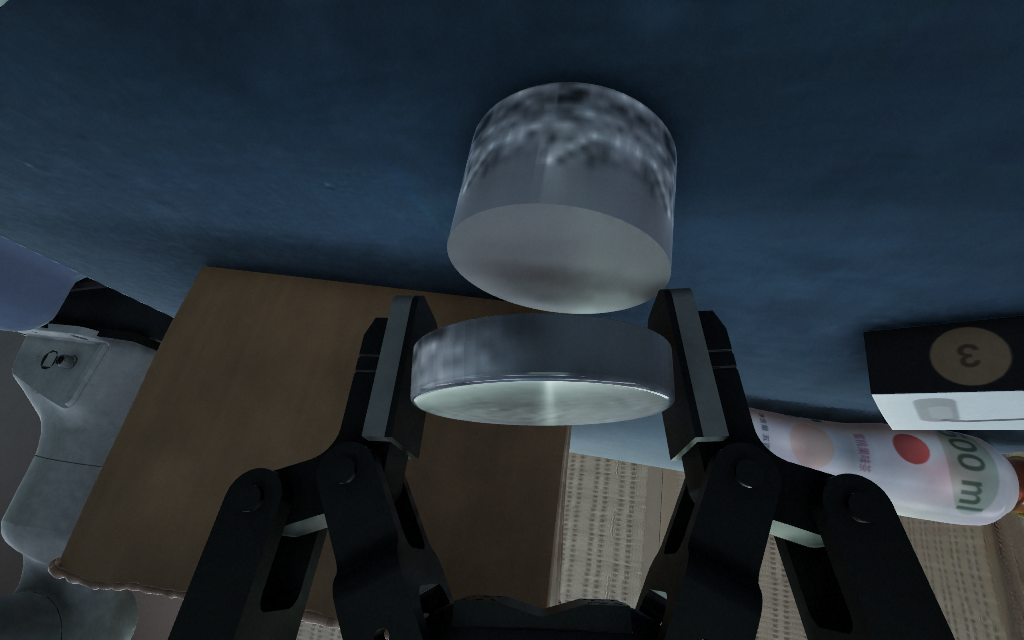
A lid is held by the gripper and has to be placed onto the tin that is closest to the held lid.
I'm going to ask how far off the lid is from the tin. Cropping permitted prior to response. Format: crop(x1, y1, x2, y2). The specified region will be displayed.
crop(410, 100, 800, 490)
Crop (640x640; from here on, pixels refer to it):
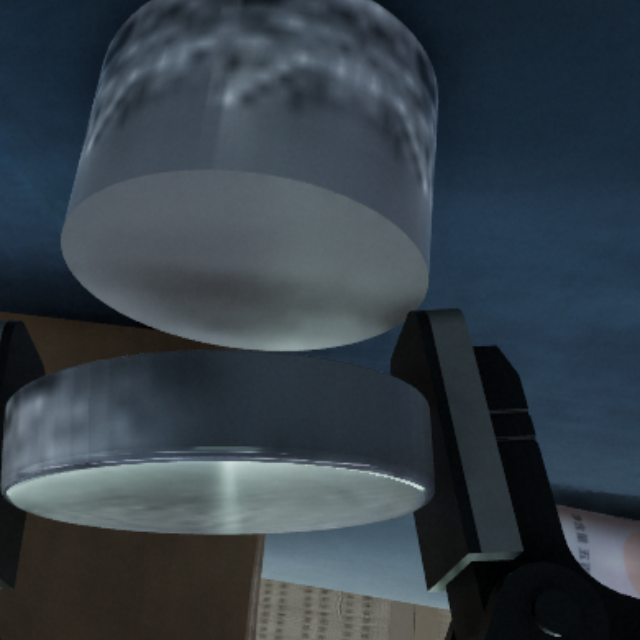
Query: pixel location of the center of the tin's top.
[238, 279]
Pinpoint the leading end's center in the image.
[213, 424]
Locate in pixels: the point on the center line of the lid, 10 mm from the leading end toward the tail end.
[214, 490]
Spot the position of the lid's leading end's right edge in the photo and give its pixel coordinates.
[419, 426]
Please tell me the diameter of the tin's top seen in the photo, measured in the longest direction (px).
371
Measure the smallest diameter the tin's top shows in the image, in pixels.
173
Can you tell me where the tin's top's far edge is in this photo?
[227, 347]
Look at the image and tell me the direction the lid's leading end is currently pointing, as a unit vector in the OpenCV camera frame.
[0.01, -0.94, 0.35]
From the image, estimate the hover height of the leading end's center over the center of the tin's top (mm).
24.7
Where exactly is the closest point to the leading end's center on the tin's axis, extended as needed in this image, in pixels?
[216, 425]
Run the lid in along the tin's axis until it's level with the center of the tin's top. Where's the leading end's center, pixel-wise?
[235, 278]
